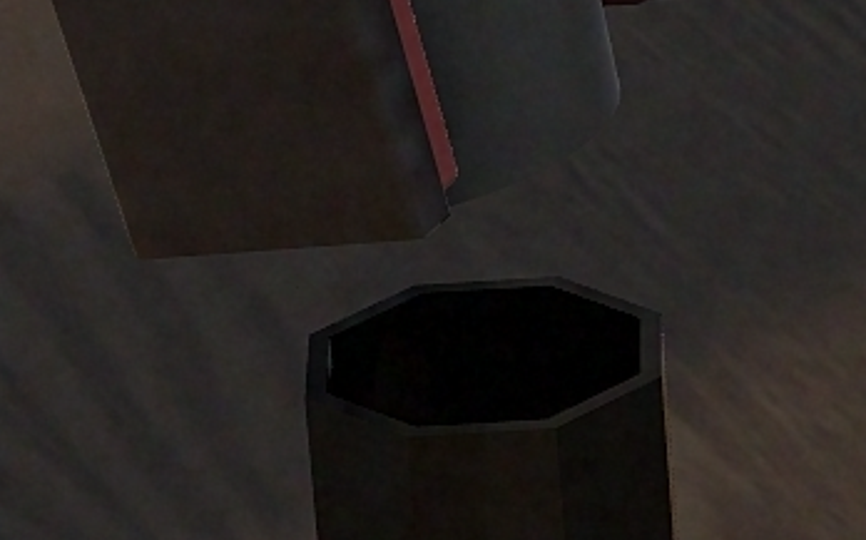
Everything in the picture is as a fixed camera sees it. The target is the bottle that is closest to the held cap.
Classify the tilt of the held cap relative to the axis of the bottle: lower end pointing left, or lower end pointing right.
Right

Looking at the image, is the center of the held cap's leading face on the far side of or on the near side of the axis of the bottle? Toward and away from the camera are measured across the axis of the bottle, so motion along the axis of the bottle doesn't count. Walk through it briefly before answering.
Lower end at [390, 136], bottle at [482, 354]
Gap along the axis ≈ 18.2 mm
Pushed straight on, it lands at [411, 383]
Its miss has a component of 22.3 px to the near side
Scale that way ≈ 6.28 px/mm
Offset = 22.3 / 6.28 = 3.6 mm
Answer: Near side

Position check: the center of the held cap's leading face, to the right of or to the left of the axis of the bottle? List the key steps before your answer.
Lower end at [390, 136], bottle at [482, 354]
Gap along the axis ≈ 18.2 mm
Pushed straight on, it lands at [411, 383]
Its miss has a component of 73.3 px left
Scale that way ≈ 14.84 px/mm
Offset = 73.3 / 14.84 = 4.9 mm
Answer: Left

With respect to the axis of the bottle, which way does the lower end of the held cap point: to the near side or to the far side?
Near side

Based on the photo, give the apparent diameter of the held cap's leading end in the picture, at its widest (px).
468 px

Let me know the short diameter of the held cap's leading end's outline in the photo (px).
161 px
